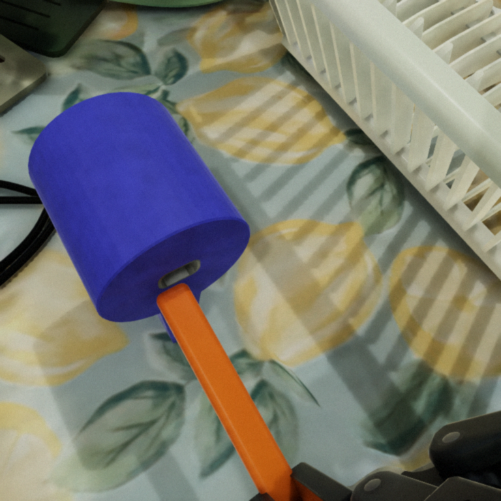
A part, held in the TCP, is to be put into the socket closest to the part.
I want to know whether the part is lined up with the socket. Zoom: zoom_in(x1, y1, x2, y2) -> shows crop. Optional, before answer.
zoom_in(80, 250, 240, 410)
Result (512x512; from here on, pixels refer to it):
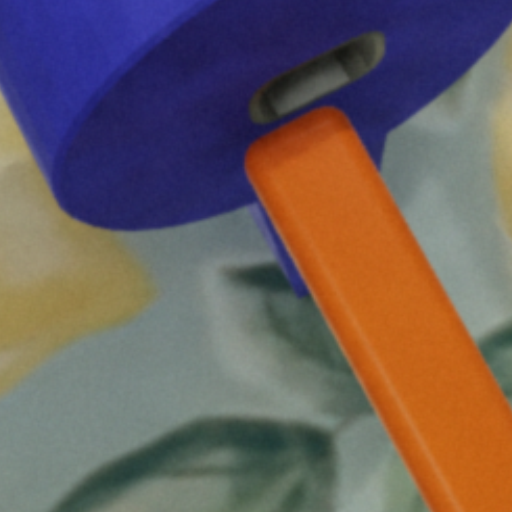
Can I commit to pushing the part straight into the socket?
Not yet. Swing the part's back end 9° closer to the camera, pivoting on its leading end. Move the part 5 mm right and 1 mm farther from the camera. Then slide it straight in.
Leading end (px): (286, 126)
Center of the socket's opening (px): (318, 78)
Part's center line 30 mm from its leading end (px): (437, 398)
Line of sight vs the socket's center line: 68°
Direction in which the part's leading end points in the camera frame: [-0.51, -0.84, 0.18]
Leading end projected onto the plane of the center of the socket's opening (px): (272, 101)
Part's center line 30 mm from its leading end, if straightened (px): (441, 391)
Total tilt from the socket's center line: 9°
